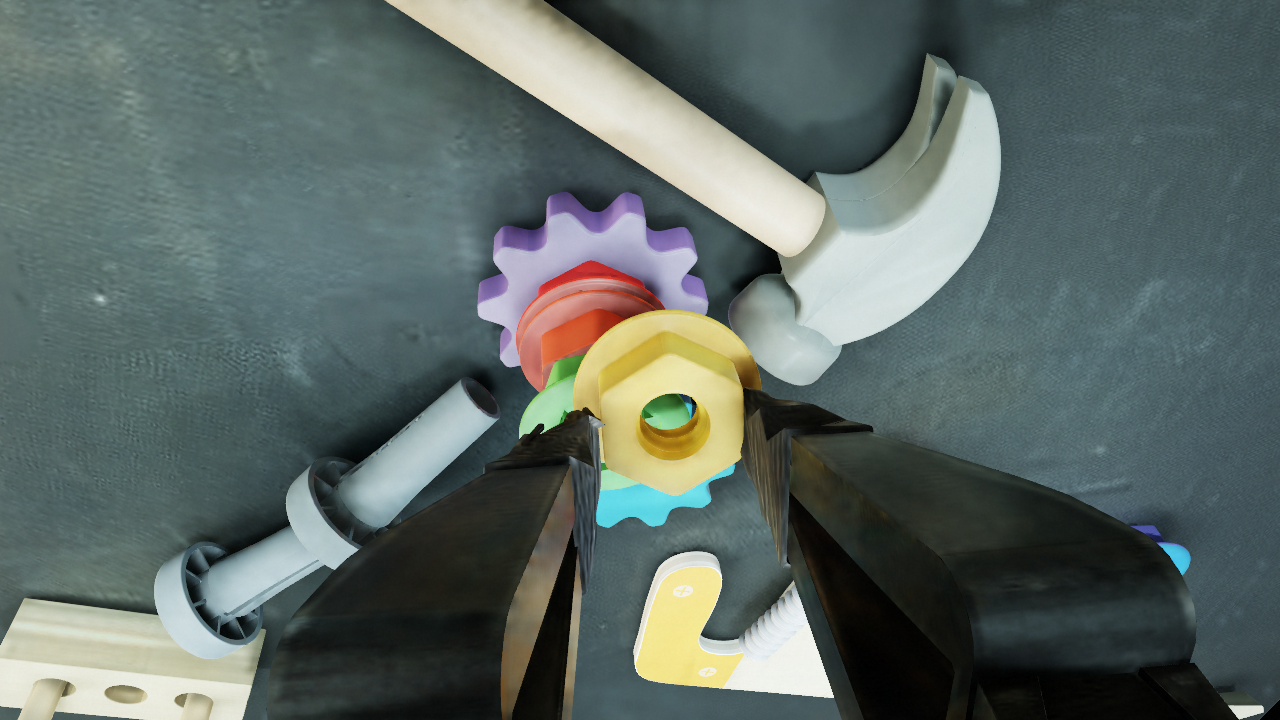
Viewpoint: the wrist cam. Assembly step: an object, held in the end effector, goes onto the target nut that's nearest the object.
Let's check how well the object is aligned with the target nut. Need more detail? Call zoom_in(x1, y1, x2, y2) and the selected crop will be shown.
zoom_in(400, 100, 990, 690)
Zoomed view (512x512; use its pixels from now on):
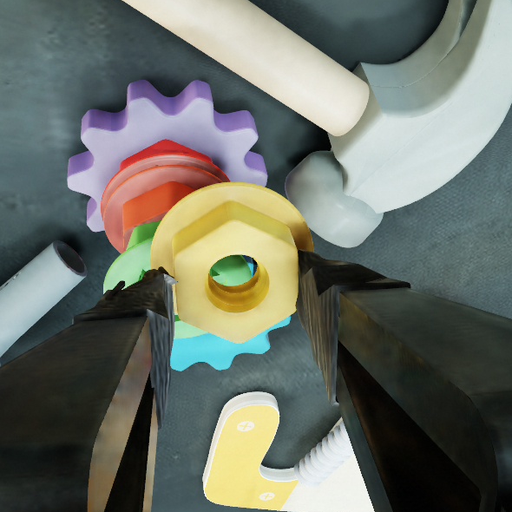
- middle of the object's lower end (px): (231, 257)
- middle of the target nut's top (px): (178, 292)
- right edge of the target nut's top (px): (253, 282)
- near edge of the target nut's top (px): (169, 237)
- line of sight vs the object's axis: 25°
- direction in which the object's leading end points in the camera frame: [-0.05, -0.38, 0.92]
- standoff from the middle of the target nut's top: 6.6 mm
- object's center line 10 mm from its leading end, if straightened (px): (237, 292)

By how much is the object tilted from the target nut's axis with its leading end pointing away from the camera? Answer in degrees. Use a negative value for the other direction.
19

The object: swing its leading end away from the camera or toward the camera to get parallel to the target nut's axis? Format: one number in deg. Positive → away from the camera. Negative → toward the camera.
-19

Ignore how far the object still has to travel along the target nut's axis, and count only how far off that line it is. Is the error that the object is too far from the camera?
No

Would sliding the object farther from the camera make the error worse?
No
